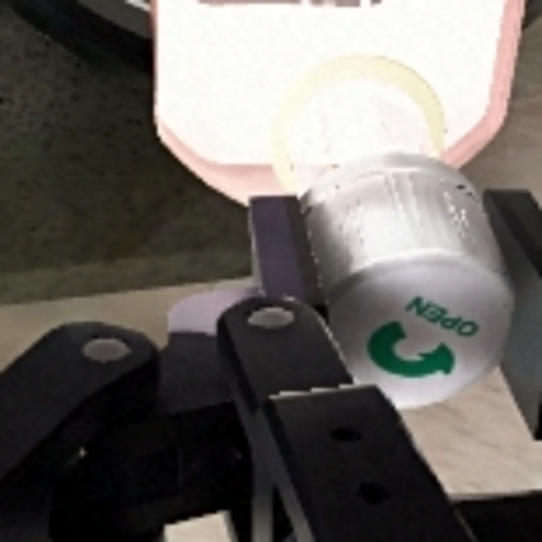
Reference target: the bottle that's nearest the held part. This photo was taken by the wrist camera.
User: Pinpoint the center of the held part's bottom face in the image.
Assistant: (383, 235)
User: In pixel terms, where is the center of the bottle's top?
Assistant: (376, 207)
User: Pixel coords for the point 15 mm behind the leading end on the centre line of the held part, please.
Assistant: (399, 299)
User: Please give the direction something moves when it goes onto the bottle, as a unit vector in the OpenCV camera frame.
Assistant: [-0.03, -0.58, 0.82]
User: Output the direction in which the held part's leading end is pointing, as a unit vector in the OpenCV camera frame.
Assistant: [-0.04, -0.57, 0.82]
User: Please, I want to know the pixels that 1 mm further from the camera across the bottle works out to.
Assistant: 4.8
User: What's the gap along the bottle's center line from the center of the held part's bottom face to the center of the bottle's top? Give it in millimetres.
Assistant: 12.3 mm
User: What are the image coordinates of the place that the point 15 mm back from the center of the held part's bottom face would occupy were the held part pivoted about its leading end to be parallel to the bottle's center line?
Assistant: (398, 299)
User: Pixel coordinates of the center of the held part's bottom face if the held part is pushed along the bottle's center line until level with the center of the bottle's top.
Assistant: (372, 188)
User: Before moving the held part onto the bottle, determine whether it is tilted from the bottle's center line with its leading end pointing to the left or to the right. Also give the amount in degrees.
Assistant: 0.5 degrees left
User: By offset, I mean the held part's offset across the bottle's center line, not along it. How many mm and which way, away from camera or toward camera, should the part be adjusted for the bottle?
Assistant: 4.0 mm away from the camera.
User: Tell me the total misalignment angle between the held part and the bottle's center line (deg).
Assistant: 0.5
